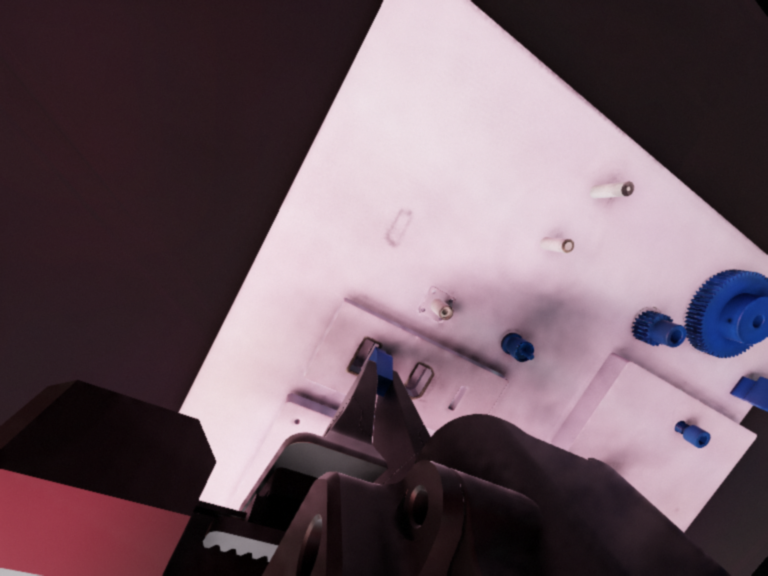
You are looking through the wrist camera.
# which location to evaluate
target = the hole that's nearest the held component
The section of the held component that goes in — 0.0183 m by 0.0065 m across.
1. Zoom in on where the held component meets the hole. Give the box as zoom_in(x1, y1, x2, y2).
zoom_in(310, 320, 410, 420)
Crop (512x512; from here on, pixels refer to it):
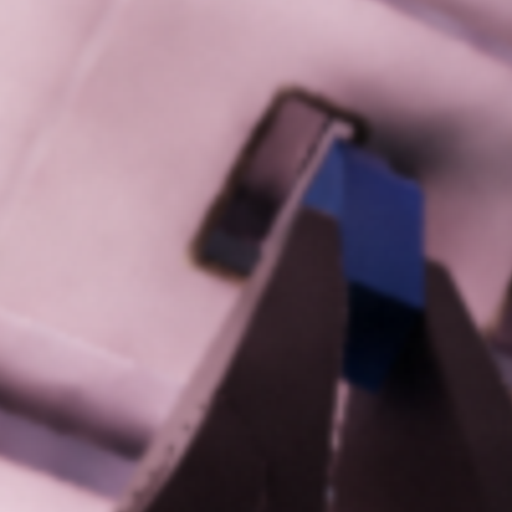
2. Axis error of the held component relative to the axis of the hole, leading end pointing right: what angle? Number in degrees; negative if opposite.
0
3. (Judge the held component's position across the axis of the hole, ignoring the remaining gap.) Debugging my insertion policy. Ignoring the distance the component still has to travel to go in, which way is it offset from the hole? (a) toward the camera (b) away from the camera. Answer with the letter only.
b
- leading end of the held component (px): (322, 217)
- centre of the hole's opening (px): (278, 191)
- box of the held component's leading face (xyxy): [258, 134, 385, 297]
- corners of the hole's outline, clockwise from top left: (288, 95), (358, 128), (268, 285), (197, 255)
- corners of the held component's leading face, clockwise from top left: (334, 134), (385, 157), (310, 297), (258, 276)
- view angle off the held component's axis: 26°
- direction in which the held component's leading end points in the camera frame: [-0.17, -0.20, 0.96]
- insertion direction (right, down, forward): [-0.17, -0.22, 0.96]
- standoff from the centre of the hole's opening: 0.8 mm
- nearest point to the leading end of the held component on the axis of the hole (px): (278, 194)
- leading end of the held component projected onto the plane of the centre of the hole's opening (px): (321, 213)
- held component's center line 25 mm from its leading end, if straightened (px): (357, 332)
